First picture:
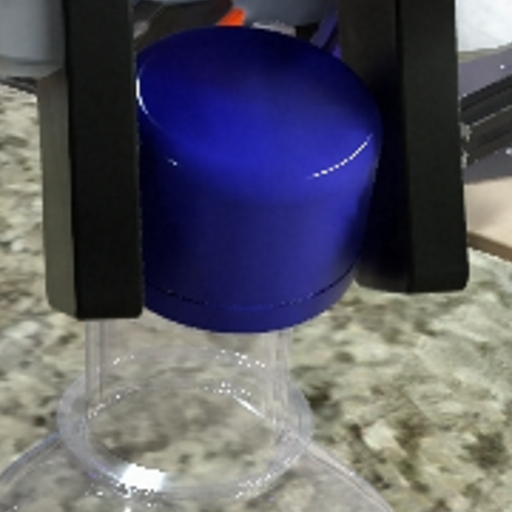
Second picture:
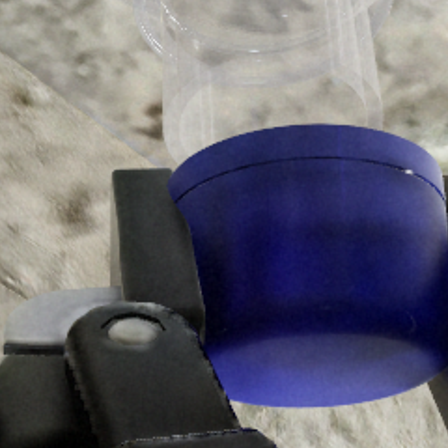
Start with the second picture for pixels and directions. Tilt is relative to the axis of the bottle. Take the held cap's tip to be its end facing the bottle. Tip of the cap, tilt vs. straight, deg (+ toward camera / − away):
12.1°

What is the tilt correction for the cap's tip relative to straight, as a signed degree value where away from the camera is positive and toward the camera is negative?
+12.1°

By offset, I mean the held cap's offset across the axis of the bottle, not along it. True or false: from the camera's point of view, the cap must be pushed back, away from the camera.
False

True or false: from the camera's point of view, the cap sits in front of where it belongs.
False

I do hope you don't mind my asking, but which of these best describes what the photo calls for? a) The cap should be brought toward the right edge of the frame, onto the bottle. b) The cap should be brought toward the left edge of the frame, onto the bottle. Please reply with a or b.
b
